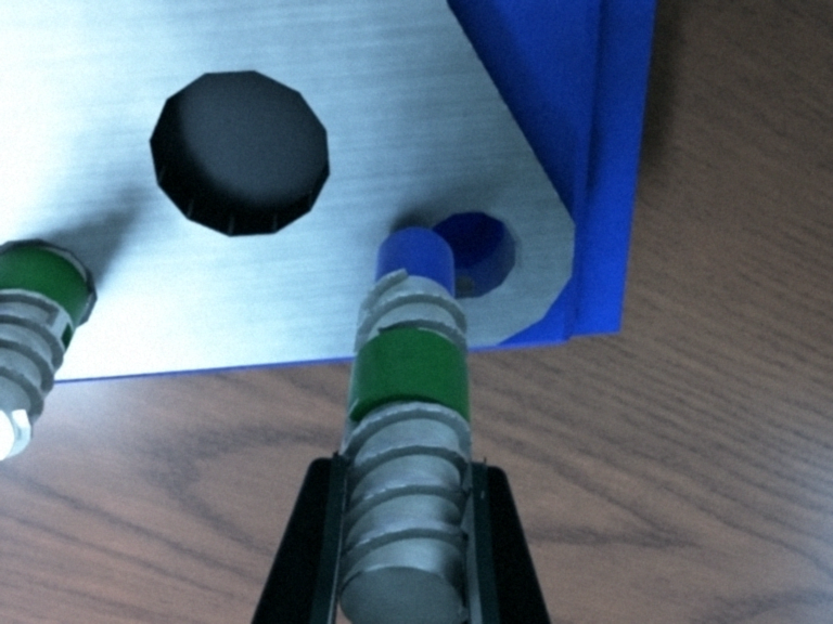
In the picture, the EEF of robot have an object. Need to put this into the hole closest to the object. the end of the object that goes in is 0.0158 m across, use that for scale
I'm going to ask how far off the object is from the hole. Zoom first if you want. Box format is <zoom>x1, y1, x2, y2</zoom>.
<zoom>220, 80, 620, 480</zoom>
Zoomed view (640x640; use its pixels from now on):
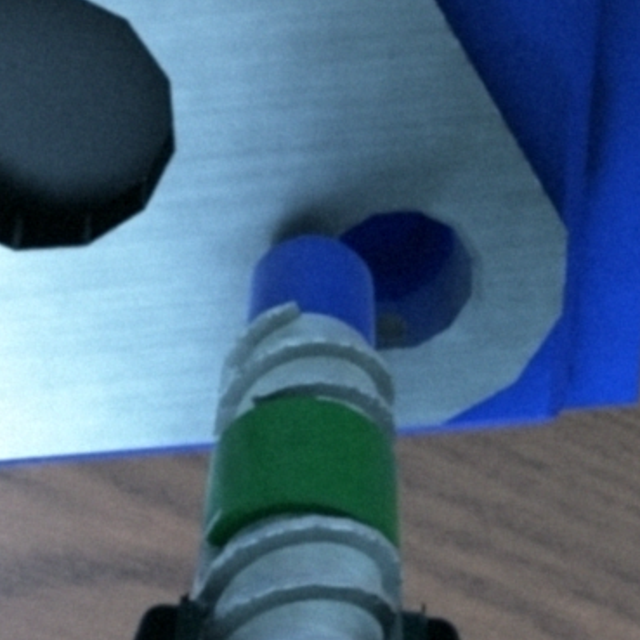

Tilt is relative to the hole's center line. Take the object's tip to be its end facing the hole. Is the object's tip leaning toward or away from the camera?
It's leaning toward the camera.

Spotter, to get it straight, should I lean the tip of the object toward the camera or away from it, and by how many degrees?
Away from the camera, 2.7°

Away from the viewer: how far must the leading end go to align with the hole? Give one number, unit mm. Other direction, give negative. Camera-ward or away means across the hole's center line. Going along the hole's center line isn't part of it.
7.0

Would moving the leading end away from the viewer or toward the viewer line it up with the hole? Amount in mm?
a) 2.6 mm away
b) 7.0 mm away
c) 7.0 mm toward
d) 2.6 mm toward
b

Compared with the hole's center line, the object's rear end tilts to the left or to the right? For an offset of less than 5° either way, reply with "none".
left
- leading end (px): x=311, y=277
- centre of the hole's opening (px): x=397, y=286
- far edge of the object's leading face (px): x=325, y=321
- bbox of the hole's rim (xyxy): [315, 210, 478, 358]
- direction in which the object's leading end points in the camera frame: [0.02, -0.58, 0.81]
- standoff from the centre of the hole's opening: 4.3 mm
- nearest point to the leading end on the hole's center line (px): x=402, y=301
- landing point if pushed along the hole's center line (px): x=308, y=262
